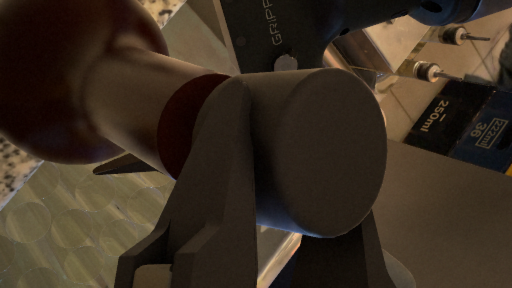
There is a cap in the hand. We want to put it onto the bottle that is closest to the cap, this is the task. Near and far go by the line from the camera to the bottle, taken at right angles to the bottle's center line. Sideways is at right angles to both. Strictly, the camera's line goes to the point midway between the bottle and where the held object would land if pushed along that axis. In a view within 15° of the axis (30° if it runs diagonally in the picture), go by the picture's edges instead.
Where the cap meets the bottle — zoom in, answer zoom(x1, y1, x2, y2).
zoom(100, 8, 380, 288)
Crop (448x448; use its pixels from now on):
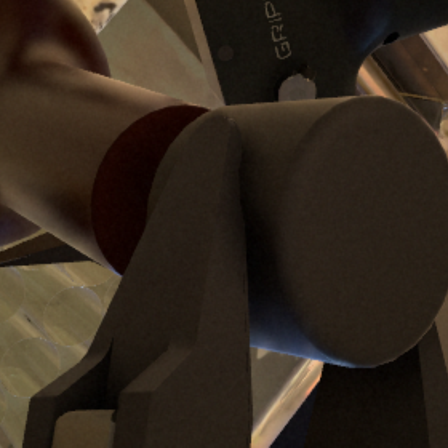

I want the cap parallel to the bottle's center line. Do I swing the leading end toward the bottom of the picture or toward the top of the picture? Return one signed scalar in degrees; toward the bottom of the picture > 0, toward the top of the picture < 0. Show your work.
Leading end at (242, 223)
20 mm back along its center line: (356, 230)
If it were straight, that would be at (331, 262)
The difference has a component of 39.7 px toward the top of the picture
At about 8.72 px/mm, that's 39.7 / 8.72 = 4.6 mm
Its rear end leans asin(4.6 / 20) = 13° that way, so its leading end points toward the bottom of the picture
Answer: -13

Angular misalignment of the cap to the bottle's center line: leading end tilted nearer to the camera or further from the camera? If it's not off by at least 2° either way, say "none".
nearer

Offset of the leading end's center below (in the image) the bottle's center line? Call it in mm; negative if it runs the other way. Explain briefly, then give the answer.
Leading end at (242, 223), bottle at (183, 201)
Gap along the axis ≈ 16.6 mm
Pushed straight on, it lands at (184, 197)
Its miss has a component of 3.9 px toward the top of the picture
Scale that way ≈ 6.88 px/mm
Offset = 3.9 / 6.88 = 0.6 mm
Answer: -0.6

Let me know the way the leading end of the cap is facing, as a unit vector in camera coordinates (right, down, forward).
[-0.66, -0.04, 0.75]

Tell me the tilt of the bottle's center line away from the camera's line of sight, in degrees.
30°
